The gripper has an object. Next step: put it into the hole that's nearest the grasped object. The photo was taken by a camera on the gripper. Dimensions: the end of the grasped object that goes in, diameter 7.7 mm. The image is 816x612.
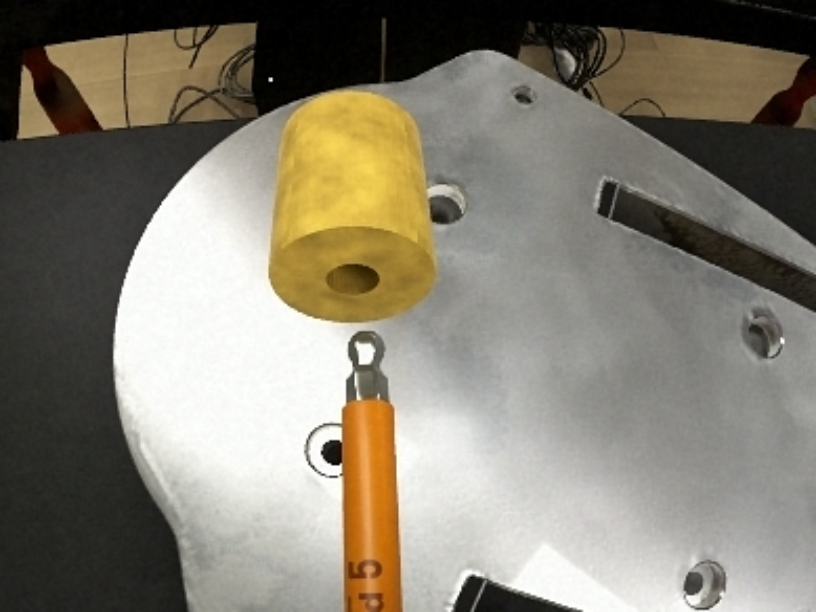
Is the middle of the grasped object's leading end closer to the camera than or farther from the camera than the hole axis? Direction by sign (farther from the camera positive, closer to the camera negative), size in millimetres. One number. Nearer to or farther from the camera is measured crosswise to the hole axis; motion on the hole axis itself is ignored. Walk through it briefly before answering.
Leading end at [365, 335], hole at [352, 279]
Gap along the axis ≈ 10.3 mm
Pushed straight in, it lands at [364, 281]
Its miss has a component of 1.4 px farther from the camera
Scale that way ≈ 3.51 px/mm
Offset = 1.4 / 3.51 = 0.4 mm
=> +0.4

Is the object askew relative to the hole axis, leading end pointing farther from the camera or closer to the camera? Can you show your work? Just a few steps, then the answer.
Leading end at [365, 335]
30 mm back along its center line: [371, 530]
If it were straight, that would be at [372, 527]
The difference has a component of 3.4 px farther from the camera
At about 1.45 px/mm, that's 3.4 / 1.45 = 2.3 mm
Its back end leans asin(2.3 / 30) = 4° that way, so its leading end points closer to the camera
=> closer
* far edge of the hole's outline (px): [353, 294]
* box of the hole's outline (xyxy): [326, 264, 379, 294]
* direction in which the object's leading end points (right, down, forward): [-0.03, -0.85, 0.53]
